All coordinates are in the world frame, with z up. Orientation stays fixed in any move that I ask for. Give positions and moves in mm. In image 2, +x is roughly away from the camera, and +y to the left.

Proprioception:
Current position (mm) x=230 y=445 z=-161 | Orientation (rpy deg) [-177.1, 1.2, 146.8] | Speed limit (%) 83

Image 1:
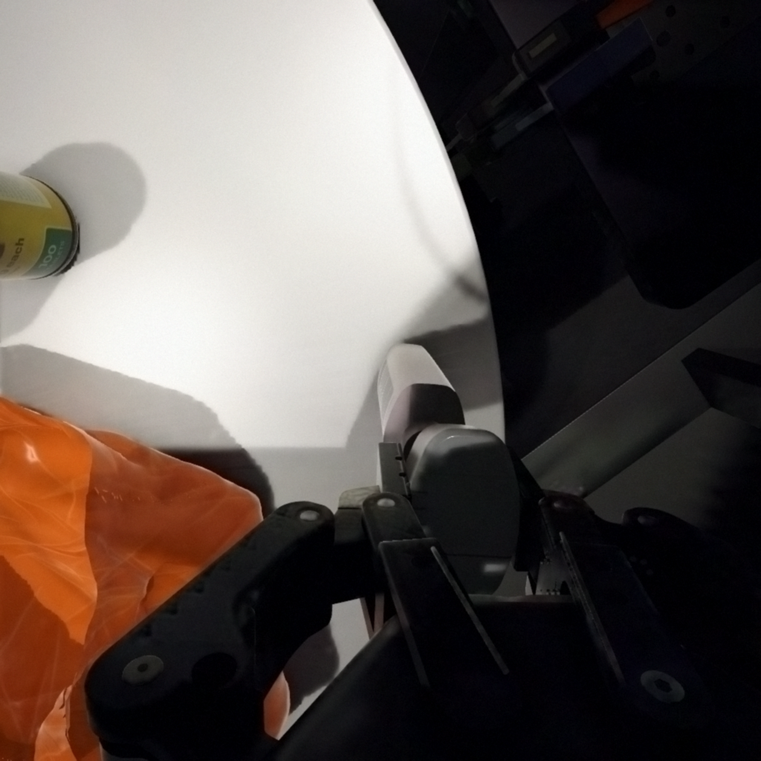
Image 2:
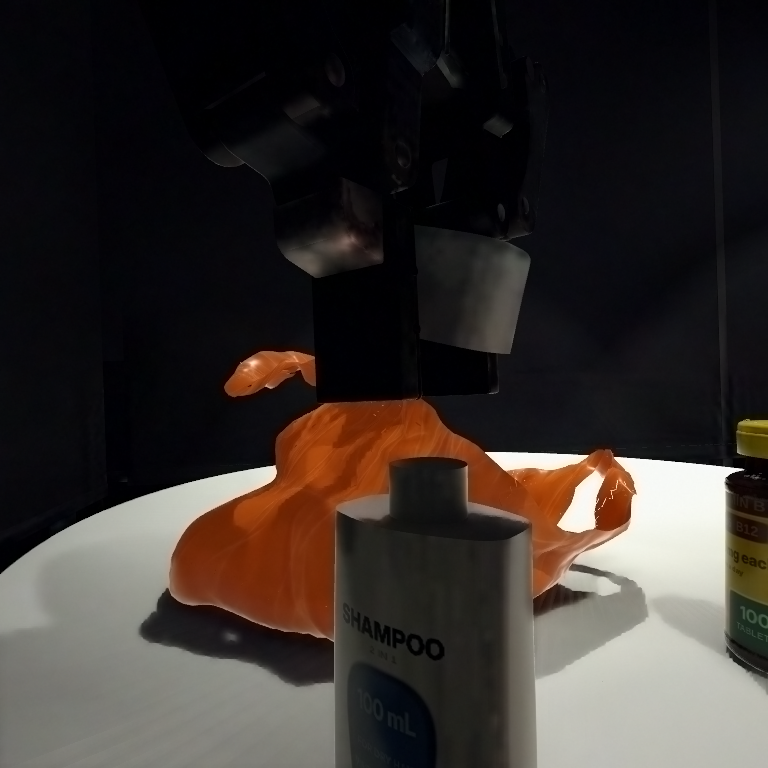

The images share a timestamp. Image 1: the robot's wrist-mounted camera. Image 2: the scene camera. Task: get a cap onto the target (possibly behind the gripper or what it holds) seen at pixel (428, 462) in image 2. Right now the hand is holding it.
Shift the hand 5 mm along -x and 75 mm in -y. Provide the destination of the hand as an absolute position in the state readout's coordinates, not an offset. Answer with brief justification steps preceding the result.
Now at x=230 y=445 z=-161
Move by x=-5 y=-75 z=0
x: 230 - 5 = 225
y: 445 - 75 = 370
z: -161 + 0 = -161
Answer: x=225 y=370 z=-161
